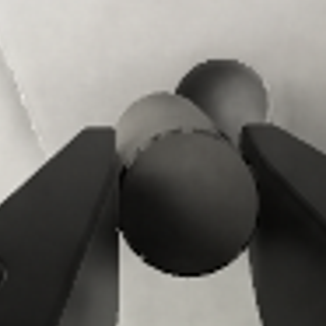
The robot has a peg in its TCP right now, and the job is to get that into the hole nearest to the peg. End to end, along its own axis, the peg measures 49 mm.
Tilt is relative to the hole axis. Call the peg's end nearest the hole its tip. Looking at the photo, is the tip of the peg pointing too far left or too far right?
It's pointing too far left.

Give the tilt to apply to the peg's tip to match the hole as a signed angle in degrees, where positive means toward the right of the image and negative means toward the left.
+4°

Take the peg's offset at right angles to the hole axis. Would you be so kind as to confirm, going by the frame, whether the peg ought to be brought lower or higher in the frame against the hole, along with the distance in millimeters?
Higher, 4.6 mm

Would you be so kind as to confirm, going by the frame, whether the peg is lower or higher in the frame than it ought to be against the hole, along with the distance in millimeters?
Lower, 4.6 mm
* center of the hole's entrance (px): (222, 108)
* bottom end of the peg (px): (162, 141)
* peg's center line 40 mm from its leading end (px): (181, 187)
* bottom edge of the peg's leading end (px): (162, 190)
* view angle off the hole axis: 6 degrees
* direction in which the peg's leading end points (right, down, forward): [-0.01, 0.06, 1.00]
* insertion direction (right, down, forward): [0.07, 0.06, 1.00]

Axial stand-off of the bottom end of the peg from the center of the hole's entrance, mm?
Can't tell exactly when looking along the axis: about 0 to 12 mm. A look from the side would settle it.
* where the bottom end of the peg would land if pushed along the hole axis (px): (163, 134)
